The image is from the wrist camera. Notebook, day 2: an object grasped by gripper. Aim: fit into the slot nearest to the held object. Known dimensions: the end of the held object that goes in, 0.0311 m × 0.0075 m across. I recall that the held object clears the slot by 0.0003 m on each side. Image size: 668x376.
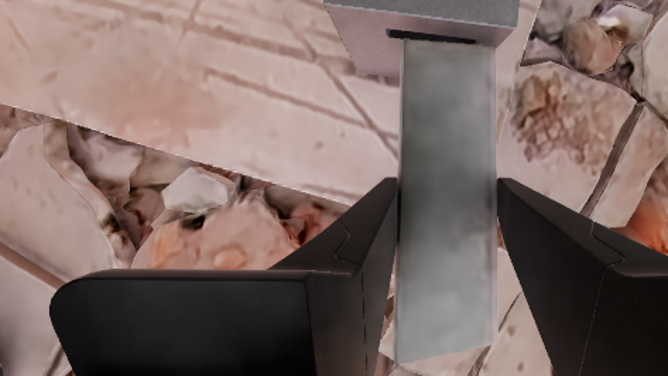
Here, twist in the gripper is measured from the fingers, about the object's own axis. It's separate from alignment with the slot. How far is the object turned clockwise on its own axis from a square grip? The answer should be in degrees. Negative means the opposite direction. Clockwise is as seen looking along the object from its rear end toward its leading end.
15
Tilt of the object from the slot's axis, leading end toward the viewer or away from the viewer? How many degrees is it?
6° toward
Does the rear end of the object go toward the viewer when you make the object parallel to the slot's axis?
yes
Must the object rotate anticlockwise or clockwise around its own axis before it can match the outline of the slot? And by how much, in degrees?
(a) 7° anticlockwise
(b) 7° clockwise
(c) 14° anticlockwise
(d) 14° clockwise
c
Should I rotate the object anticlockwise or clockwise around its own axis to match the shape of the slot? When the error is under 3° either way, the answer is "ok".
anticlockwise
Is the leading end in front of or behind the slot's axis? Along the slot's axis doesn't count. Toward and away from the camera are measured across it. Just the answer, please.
in front
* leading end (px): [447, 43]
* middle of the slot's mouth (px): [432, 38]
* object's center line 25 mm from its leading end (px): [447, 121]
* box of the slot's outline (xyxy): [385, 29, 481, 47]
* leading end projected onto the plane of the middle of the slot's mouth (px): [448, 35]
